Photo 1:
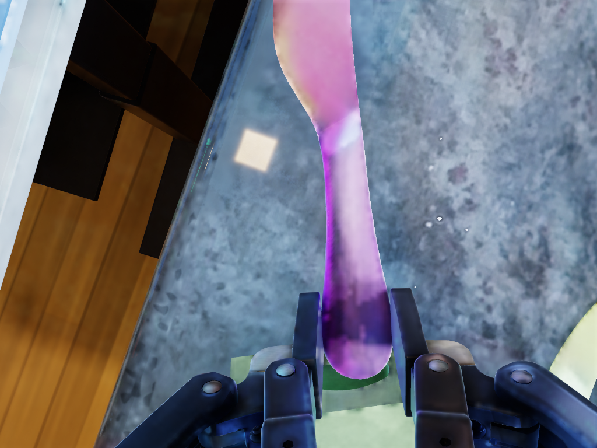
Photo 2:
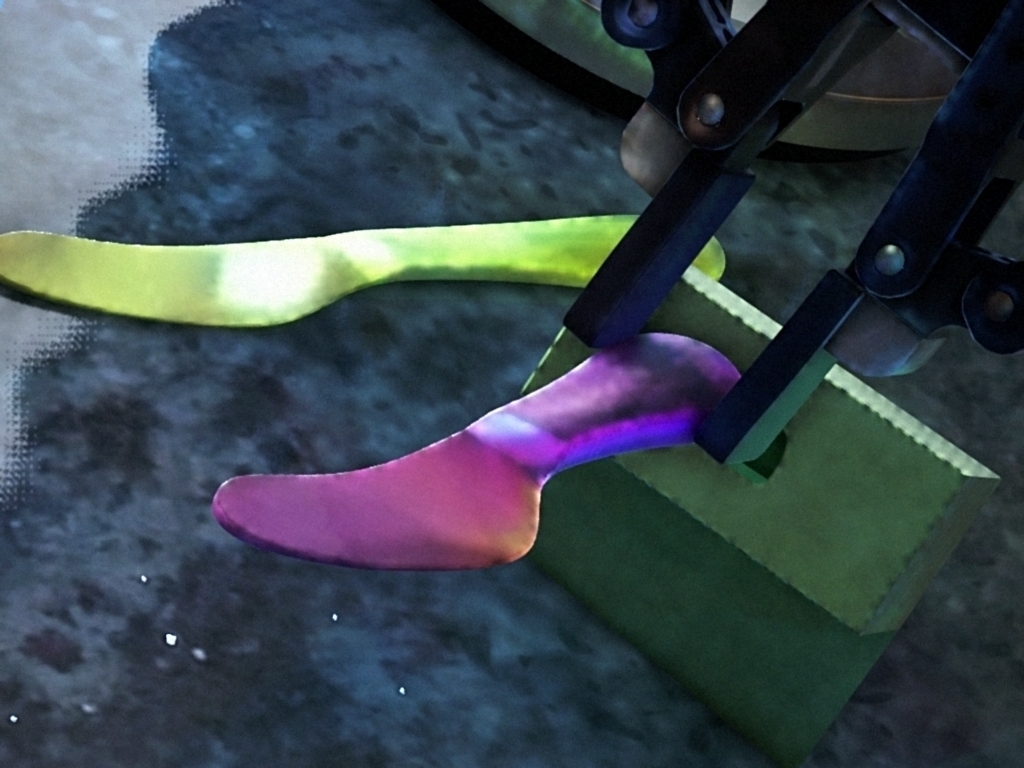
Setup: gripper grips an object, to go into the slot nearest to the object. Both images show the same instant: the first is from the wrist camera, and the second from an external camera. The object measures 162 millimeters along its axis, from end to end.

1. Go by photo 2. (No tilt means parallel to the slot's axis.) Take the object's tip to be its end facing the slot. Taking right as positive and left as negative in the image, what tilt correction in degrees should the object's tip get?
-9°
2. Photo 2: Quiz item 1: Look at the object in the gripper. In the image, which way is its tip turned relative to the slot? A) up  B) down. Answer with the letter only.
A
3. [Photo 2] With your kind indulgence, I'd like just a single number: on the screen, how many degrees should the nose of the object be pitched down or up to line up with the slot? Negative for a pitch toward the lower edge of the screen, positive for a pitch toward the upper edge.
-11°
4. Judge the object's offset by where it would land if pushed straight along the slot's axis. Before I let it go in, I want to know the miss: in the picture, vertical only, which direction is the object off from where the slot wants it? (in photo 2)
Up
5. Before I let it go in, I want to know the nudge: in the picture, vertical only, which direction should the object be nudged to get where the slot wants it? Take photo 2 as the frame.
Down
